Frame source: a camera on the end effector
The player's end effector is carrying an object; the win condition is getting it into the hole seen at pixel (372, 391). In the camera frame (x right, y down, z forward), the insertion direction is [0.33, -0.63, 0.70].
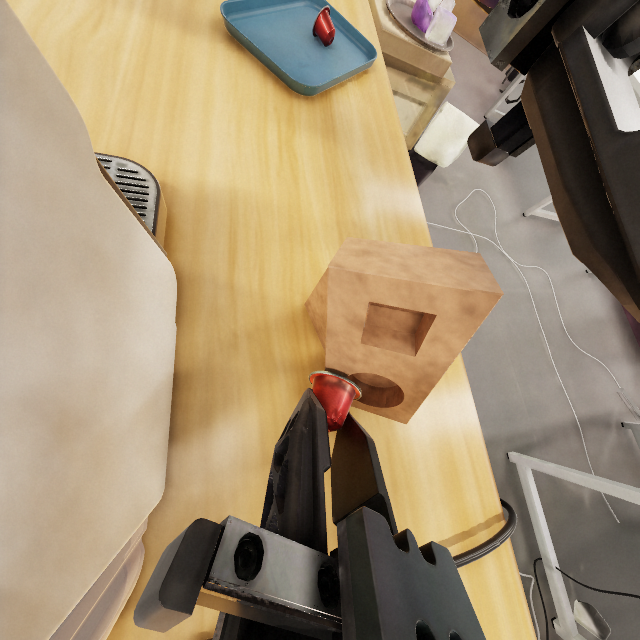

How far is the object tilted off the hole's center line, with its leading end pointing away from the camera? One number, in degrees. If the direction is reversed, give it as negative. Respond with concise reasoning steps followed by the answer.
Leading end at x=334, y=385
10 mm back along its center line: x=330, y=399
If it were straight, that would be at x=330, y=398
The difference has a component of 0.9 px away from the camera
At about 0.74 px/mm, that's 0.9 / 0.74 = 1.2 mm
Its tail end leans asin(1.2 / 10) = 7° that way, so its leading end points towards the camera
Answer: -7
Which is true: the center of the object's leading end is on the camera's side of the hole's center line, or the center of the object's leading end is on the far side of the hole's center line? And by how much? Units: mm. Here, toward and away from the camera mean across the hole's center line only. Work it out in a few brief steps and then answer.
Leading end at x=334, y=385, hole at x=372, y=391
Gap along the axis ≈ 3.7 mm
Pushed straight in, it lands at x=336, y=380
Its miss has a component of 0.3 px away from the camera
Scale that way ≈ 0.79 px/mm
Offset = 0.3 / 0.79 = 0.4 mm
Answer: 0.4 mm to the far side
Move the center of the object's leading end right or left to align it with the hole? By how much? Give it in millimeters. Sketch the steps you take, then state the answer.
Leading end at x=334, y=385, hole at x=372, y=391
Gap along the axis ≈ 3.7 mm
Pushed straight in, it lands at x=336, y=380
Its miss has a component of 37.7 px left
Scale that way ≈ 1.54 px/mm
Offset = 37.7 / 1.54 = 24.5 mm
Answer: 24.5 mm right
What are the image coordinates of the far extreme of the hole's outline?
x=367, y=404
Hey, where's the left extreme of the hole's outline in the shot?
x=343, y=382
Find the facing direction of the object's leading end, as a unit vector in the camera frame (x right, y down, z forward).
[0.33, -0.72, 0.61]
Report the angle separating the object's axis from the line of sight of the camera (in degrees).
67
